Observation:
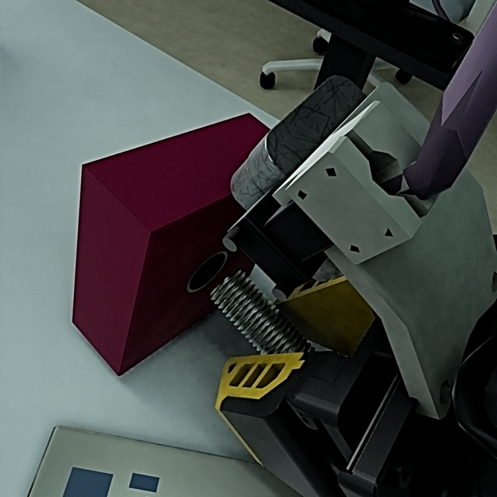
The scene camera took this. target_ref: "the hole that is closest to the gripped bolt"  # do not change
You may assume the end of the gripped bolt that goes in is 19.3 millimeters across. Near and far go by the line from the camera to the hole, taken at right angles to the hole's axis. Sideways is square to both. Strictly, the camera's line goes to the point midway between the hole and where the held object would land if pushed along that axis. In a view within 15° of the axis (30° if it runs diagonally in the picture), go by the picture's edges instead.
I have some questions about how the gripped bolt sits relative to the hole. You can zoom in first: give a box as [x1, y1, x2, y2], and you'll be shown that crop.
[170, 220, 360, 410]
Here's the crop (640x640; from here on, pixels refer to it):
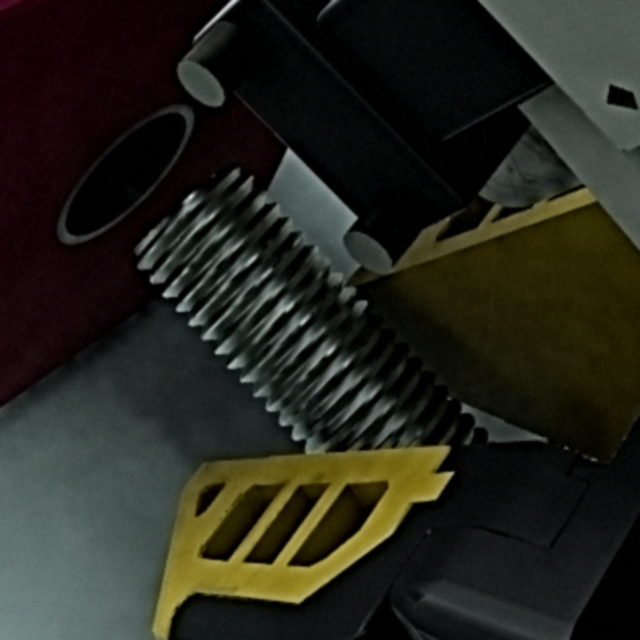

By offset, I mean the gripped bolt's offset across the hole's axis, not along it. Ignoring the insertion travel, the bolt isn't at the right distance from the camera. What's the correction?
Move it farther from the camera.

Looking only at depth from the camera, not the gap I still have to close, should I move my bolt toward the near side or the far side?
Toward the far side.

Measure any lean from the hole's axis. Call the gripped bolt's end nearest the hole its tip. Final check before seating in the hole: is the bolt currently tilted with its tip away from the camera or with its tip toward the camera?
It is tilted with its tip 14° toward the camera.

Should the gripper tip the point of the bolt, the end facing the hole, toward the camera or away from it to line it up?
Away from it

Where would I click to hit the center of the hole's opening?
[127, 175]

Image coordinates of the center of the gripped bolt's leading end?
[182, 205]

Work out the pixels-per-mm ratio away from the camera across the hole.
2.5

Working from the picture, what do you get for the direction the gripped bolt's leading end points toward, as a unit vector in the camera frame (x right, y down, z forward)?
[-0.68, -0.73, 0.06]

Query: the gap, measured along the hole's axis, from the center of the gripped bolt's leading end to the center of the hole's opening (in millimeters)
9.0

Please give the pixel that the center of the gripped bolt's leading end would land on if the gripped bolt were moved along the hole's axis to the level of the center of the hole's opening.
[135, 160]

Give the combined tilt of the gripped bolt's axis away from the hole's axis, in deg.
15
